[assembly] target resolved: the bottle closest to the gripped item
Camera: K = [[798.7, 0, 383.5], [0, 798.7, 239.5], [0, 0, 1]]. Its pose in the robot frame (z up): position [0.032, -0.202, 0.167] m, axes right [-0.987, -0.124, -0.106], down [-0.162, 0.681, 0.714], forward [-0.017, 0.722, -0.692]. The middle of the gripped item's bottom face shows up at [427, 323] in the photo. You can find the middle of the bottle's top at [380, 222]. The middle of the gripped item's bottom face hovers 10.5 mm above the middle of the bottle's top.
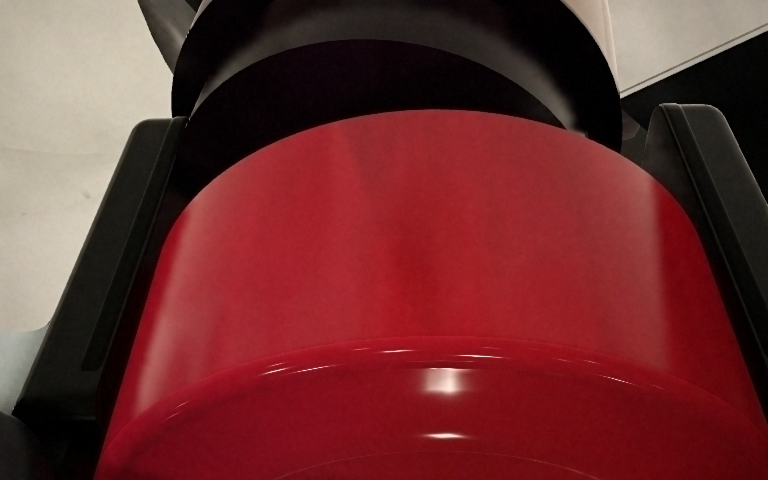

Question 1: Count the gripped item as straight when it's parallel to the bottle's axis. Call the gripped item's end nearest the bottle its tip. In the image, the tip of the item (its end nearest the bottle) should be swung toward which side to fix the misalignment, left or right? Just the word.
right
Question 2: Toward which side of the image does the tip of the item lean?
Left
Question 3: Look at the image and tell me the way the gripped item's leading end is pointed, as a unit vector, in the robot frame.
[0.09, 0.01, -1.00]
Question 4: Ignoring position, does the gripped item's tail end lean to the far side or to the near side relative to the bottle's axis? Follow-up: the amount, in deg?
0 degrees
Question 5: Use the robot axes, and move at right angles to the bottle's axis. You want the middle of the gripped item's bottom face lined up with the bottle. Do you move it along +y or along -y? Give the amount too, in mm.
2 mm -y
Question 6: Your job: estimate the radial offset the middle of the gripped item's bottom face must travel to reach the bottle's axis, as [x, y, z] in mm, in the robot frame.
[5.8, -1.6, 0.0]
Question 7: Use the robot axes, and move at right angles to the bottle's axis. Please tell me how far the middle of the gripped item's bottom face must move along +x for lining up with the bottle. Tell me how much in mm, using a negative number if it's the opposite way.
+6
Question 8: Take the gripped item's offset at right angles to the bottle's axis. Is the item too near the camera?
No
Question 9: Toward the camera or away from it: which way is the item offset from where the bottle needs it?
Away
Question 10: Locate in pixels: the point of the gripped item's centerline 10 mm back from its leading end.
[429, 417]
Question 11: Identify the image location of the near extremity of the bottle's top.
[395, 38]
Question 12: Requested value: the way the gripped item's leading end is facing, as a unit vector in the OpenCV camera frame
[0.02, -0.72, 0.70]
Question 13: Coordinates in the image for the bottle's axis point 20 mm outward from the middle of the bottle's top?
[354, 390]
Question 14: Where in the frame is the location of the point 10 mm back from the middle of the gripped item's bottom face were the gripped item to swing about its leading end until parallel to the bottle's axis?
[419, 416]
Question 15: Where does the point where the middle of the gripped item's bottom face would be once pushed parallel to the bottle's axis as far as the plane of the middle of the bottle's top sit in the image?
[434, 242]
